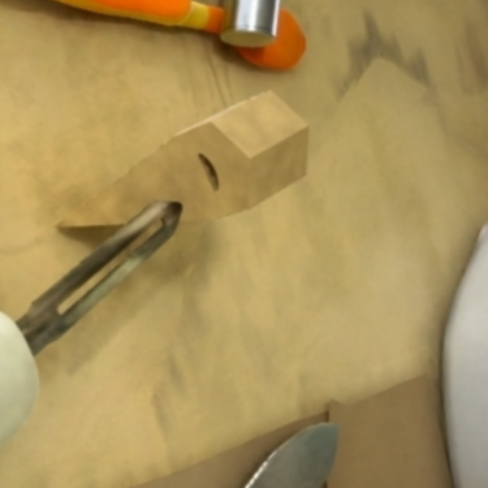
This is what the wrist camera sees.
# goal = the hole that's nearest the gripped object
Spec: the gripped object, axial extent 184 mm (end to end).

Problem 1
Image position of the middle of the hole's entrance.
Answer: (210,172)
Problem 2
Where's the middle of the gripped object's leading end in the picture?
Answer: (181,204)
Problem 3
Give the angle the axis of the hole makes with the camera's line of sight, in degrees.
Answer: 44.7
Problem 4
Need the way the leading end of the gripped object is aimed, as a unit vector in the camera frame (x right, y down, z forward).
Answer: [0.63, -0.49, 0.60]
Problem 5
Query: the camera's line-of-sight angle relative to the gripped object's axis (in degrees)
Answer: 41.2
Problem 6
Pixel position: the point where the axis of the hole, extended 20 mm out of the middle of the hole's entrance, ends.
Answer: (157,202)
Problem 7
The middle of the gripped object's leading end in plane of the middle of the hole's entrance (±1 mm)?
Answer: no
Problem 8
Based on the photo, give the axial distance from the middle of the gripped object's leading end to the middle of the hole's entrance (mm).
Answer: 6.9
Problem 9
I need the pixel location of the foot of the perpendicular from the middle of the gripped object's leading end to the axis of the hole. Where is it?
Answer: (192,182)
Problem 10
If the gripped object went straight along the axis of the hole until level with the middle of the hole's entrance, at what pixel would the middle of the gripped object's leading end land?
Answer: (199,194)
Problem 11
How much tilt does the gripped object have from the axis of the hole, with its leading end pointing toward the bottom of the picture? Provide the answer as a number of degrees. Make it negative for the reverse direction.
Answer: -5.9
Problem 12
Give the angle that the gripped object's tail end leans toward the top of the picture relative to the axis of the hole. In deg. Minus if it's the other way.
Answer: -5.9
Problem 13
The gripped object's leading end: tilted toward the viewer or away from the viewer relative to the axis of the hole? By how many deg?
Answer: 6.3° away
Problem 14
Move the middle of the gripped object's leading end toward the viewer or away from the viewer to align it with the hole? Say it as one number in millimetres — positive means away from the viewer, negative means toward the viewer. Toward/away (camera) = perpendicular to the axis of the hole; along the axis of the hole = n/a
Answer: -7.3
